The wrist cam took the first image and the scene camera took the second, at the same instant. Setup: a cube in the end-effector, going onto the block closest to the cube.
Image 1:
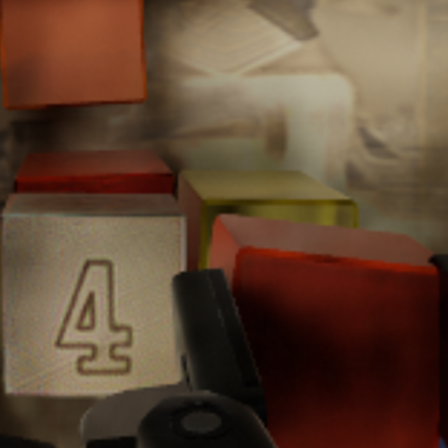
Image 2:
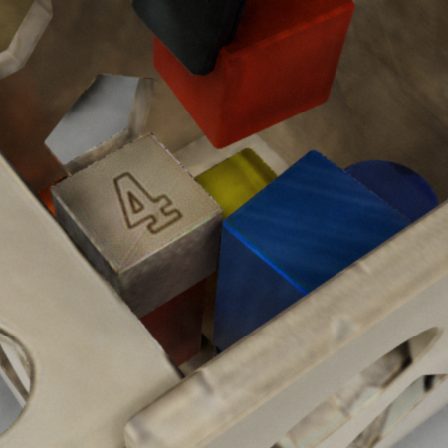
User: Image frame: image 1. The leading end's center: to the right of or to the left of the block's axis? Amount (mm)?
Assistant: 4 mm left
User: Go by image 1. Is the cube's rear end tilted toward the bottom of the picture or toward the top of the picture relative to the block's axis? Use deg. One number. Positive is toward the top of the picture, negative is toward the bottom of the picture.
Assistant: -2.3
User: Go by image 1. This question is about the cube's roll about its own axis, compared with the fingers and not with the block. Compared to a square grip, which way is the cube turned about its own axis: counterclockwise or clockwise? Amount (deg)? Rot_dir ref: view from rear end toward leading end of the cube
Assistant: 10.2 degrees clockwise
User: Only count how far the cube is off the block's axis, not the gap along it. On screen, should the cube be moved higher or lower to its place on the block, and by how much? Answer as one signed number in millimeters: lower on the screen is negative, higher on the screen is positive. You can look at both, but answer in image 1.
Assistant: -2 mm
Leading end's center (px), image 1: (300, 320)
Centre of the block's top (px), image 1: (278, 278)
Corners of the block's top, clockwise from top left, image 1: (200, 198), (360, 199), (354, 357), (197, 355)
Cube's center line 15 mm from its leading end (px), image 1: (318, 347)
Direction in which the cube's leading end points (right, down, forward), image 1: [-0.01, -0.16, 0.99]
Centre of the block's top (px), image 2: (240, 199)
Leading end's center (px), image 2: (238, 83)
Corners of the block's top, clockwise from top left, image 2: (167, 190), (249, 143), (314, 209), (230, 261)
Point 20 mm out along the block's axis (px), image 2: (246, 151)
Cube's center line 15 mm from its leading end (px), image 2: (246, 31)
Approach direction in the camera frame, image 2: [0.05, 0.50, 0.87]
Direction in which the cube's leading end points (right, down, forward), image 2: [0.03, 0.47, 0.88]
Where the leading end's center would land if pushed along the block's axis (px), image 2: (226, 202)
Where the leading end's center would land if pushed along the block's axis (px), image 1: (258, 269)
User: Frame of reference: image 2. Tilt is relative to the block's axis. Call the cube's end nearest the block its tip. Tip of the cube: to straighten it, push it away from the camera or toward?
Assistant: Toward
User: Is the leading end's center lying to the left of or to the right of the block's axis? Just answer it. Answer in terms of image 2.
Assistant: Left
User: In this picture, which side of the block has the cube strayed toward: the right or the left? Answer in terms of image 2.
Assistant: It has strayed toward the left.
